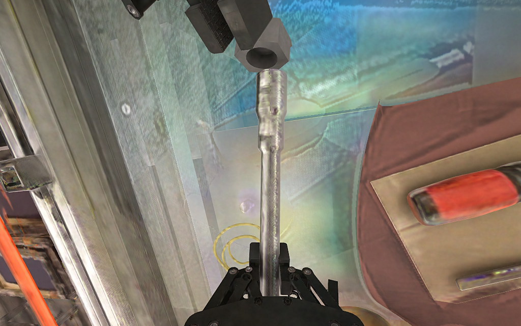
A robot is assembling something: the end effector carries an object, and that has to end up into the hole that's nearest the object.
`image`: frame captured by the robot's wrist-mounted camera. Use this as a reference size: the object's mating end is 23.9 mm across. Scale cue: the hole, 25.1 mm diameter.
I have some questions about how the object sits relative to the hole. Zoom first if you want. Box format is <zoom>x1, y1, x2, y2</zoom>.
<zoom>140, 0, 340, 200</zoom>
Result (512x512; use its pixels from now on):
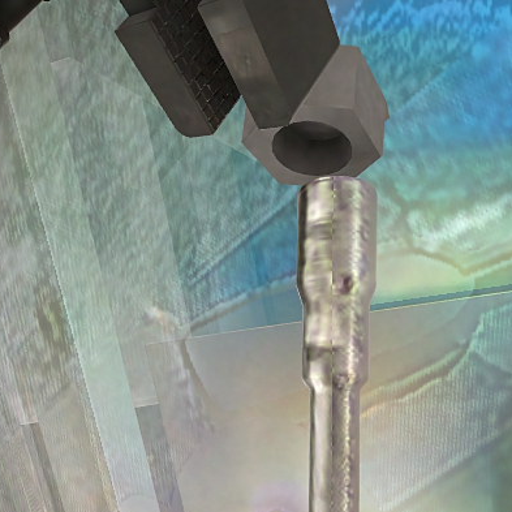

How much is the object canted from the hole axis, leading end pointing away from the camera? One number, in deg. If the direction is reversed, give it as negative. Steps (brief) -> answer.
If it were straight, the object would be seen about 57° from end-on
It's seen about 65° from end-on
Its tail end leans 65 - 57 = 8° further from the camera, so its leading end points nearer to the camera
Final answer: -8

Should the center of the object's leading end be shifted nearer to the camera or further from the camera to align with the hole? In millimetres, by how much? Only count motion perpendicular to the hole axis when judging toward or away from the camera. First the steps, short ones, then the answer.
Leading end at (337, 193), hole at (311, 150)
Gap along the axis ≈ 15.6 mm
Pushed straight in, it lands at (341, 148)
Its miss has a component of 5.1 px nearer to the camera
Scale that way ≈ 2.16 px/mm
Offset = 5.1 / 2.16 = 2.4 mm
Final answer: 2.4 mm further

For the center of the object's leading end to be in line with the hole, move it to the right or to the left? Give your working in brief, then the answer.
Leading end at (337, 193), hole at (311, 150)
Gap along the axis ≈ 15.6 mm
Pushed straight in, it lands at (341, 148)
Its miss has a component of 28.8 px to the right
Scale that way ≈ 3.23 px/mm
Offset = 28.8 / 3.23 = 8.9 mm
Final answer: left

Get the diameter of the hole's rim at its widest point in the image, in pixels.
81

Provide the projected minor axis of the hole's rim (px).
54

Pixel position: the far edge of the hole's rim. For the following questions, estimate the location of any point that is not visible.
(310, 175)

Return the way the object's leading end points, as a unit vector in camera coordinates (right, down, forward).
[0.01, -1.00, 0.06]

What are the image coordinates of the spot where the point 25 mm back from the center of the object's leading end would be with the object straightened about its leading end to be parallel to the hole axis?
(330, 270)
